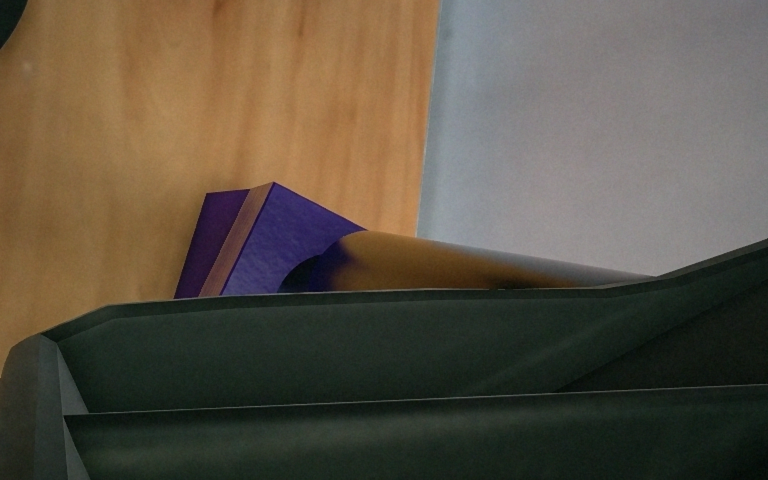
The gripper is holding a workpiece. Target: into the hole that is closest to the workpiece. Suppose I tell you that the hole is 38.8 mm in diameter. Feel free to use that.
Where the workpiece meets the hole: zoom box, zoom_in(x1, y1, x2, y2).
zoom_in(230, 140, 530, 440)
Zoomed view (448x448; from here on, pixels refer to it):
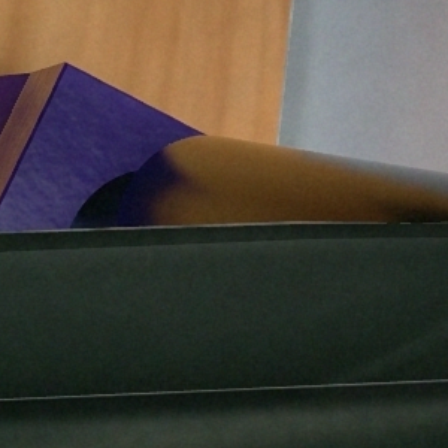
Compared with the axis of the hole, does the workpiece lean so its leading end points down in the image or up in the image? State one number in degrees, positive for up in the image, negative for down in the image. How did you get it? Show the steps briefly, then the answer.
Leading end at (205,226)
10 mm back along its center line: (221,233)
If it were straight, that would be at (223,230)
The difference has a component of 3.9 px down in the image
At about 5.5 px/mm, that's 3.9 / 5.5 = 0.7 mm
Its rear end leans asin(0.7 / 10) = 4° that way, so its leading end points up in the image
Answer: 4
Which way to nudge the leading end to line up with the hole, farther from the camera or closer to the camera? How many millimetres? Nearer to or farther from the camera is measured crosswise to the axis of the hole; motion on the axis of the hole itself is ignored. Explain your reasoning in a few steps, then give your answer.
Leading end at (205,226), hole at (154,261)
Gap along the axis ≈ 23.4 mm
Pushed straight in, it lands at (167,220)
Its miss has a component of 3.2 px farther from the camera
Scale that way ≈ 4.57 px/mm
Offset = 3.2 / 4.57 = 0.7 mm
Answer: closer, 0.7 mm
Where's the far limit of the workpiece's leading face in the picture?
(287,247)
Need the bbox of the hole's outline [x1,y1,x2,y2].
[62, 168, 240, 354]
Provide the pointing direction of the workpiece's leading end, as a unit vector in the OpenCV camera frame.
[-0.33, -0.06, 0.94]
